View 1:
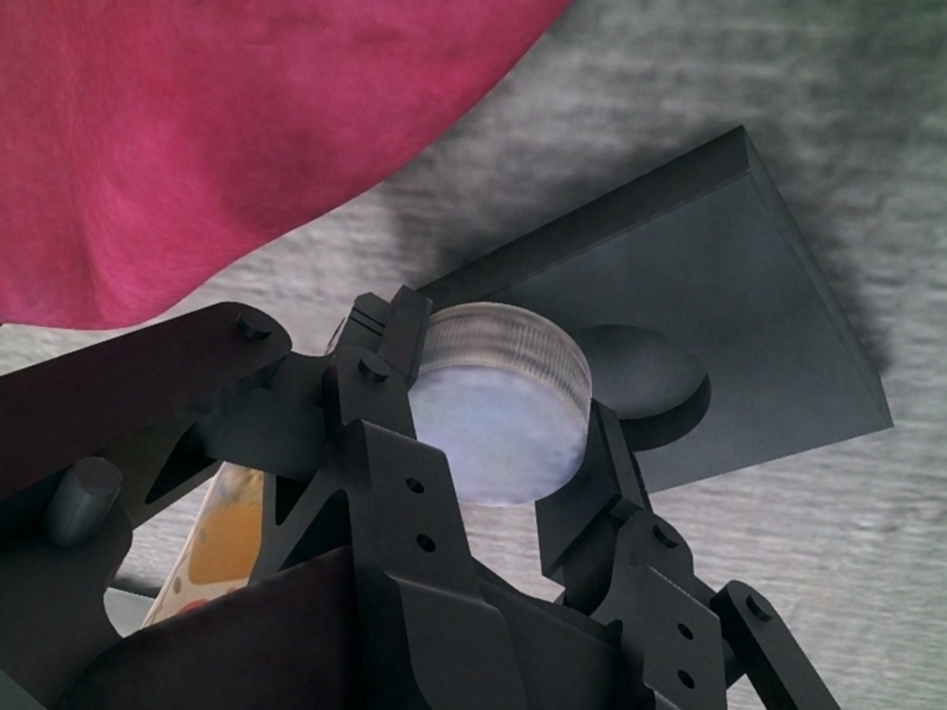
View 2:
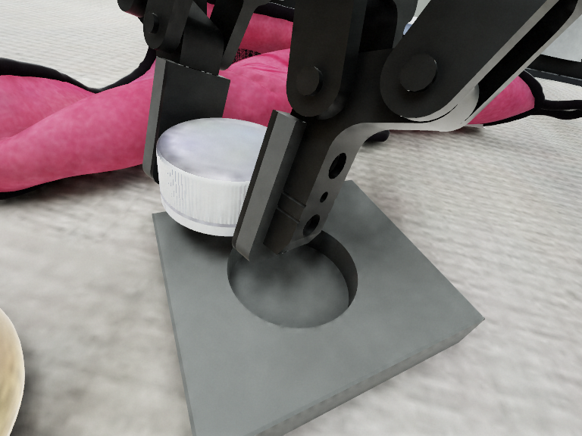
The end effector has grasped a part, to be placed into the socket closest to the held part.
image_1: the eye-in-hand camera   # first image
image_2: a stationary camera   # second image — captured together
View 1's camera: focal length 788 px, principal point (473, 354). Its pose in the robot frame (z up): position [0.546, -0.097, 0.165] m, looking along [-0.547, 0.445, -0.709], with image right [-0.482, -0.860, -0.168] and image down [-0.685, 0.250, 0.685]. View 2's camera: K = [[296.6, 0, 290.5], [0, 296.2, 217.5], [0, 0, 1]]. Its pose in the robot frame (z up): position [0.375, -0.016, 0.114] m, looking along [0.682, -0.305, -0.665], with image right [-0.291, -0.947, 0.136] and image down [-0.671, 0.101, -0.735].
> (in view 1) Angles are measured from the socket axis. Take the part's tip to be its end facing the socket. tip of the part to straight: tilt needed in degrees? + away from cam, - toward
-3°
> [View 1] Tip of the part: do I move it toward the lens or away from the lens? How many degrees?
Toward the lens, 3°
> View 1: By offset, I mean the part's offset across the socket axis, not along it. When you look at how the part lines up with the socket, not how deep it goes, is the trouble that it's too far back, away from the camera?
No
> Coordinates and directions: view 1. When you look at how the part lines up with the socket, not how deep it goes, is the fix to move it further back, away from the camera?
Yes
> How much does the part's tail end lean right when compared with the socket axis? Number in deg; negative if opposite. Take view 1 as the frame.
1
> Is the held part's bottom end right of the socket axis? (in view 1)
no
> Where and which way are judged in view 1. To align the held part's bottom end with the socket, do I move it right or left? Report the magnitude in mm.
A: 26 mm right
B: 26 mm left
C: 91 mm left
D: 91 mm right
A
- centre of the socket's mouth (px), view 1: (615, 393)
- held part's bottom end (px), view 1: (493, 379)
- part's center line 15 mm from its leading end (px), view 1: (483, 431)
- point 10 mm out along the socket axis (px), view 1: (614, 426)
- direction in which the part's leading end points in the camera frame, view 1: [0.15, -0.64, 0.75]
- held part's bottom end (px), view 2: (228, 194)
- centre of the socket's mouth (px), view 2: (293, 266)
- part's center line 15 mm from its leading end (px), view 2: (230, 152)
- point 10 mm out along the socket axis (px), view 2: (298, 244)
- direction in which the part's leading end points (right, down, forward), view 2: [-0.16, 0.77, 0.62]
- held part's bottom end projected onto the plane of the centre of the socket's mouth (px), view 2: (228, 221)
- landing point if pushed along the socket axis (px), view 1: (502, 340)
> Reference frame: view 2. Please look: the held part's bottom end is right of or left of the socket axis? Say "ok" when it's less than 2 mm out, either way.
left
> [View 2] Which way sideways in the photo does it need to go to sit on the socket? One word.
right
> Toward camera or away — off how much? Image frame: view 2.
17 mm away from the camera.
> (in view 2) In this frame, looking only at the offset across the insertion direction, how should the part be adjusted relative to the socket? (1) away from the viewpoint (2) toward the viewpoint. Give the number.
2
